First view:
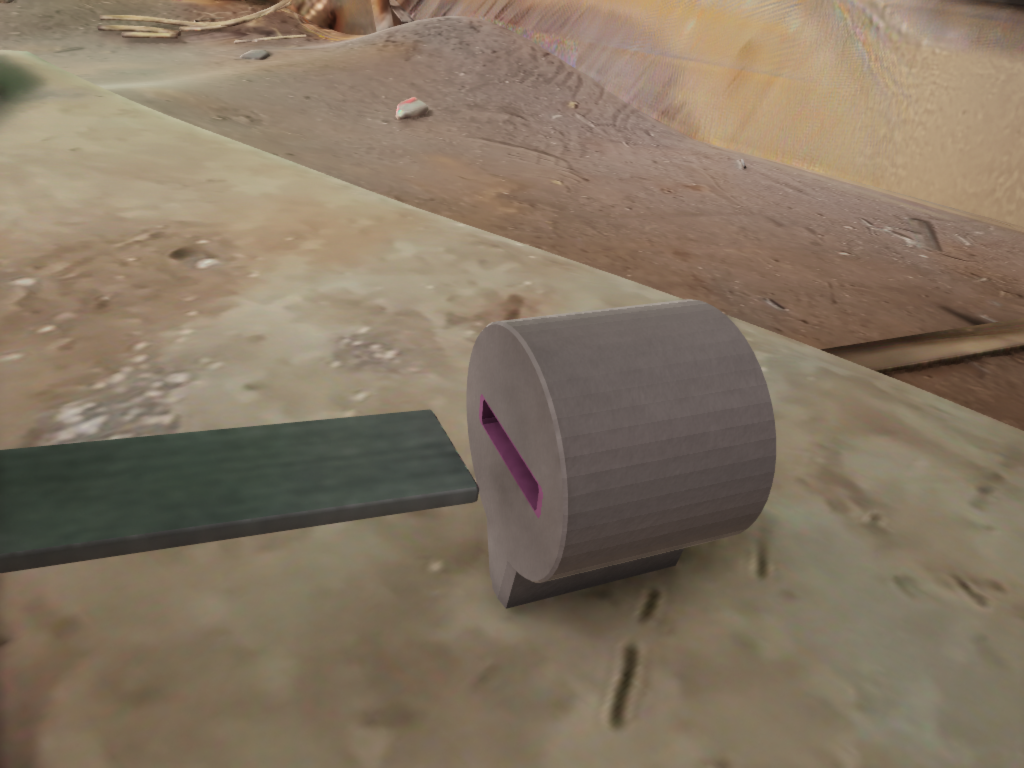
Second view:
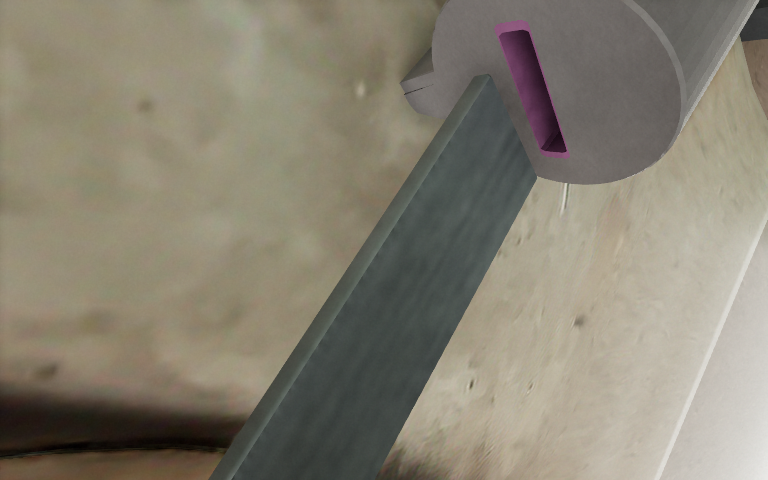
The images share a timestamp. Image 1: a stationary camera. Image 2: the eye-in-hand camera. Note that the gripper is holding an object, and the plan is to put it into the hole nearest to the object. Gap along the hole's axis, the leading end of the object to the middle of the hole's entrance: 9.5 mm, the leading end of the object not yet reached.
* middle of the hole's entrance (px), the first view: [508, 451]
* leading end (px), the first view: [454, 452]
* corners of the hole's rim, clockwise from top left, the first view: [483, 398], [539, 486], [536, 513], [481, 422]
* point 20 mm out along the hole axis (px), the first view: [396, 471]
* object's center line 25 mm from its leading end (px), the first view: [306, 470]
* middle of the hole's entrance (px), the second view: [535, 98]
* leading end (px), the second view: [509, 130]
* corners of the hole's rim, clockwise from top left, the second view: [497, 33], [527, 28], [567, 153], [541, 150]
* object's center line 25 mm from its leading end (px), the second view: [438, 249]
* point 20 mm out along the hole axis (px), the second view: [475, 180]
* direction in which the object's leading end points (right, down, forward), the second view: [0.52, -0.81, 0.28]
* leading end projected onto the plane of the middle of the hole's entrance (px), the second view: [537, 92]
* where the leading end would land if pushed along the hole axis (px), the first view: [505, 443]
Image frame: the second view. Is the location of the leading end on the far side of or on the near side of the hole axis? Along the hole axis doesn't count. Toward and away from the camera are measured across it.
near side
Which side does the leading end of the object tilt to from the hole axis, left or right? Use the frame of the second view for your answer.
left
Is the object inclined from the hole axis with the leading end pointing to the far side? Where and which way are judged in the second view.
yes
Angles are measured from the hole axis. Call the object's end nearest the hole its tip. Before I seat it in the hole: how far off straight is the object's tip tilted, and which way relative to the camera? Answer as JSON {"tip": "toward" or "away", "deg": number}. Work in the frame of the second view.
{"tip": "away", "deg": 2}
